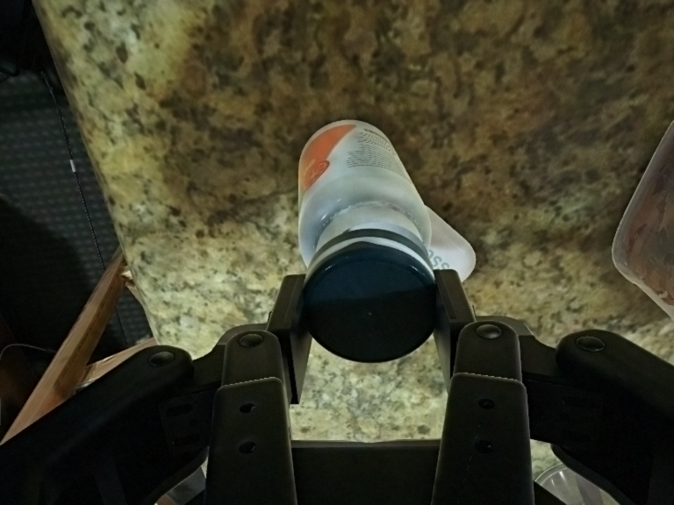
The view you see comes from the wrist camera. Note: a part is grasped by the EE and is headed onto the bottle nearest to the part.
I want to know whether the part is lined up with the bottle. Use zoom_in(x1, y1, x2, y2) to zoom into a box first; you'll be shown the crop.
zoom_in(280, 130, 500, 350)
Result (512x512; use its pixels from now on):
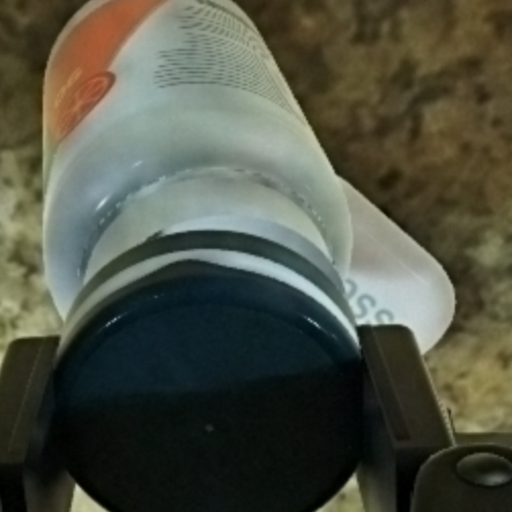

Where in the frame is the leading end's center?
(209, 362)

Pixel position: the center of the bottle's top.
(218, 334)

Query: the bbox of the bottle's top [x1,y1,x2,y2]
[86, 216, 349, 440]

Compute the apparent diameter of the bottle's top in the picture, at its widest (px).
264 px

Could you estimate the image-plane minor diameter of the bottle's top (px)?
220 px

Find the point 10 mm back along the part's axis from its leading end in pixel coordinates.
(209, 406)

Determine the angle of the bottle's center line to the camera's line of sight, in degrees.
34°

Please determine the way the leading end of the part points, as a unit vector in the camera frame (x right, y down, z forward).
[0.06, -0.50, 0.87]

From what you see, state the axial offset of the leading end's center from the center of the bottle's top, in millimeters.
10.8 mm

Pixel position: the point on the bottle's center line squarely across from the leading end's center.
(228, 377)

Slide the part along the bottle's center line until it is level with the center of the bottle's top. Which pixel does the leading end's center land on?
(200, 319)

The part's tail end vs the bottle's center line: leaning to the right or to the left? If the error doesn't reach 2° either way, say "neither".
Left

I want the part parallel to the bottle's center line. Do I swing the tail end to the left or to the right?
Right

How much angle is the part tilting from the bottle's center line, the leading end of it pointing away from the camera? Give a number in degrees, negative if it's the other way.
2

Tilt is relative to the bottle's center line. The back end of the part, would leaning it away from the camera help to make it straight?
Yes

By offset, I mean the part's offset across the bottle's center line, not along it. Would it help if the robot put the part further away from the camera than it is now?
Yes

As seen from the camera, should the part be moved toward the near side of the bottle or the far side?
far
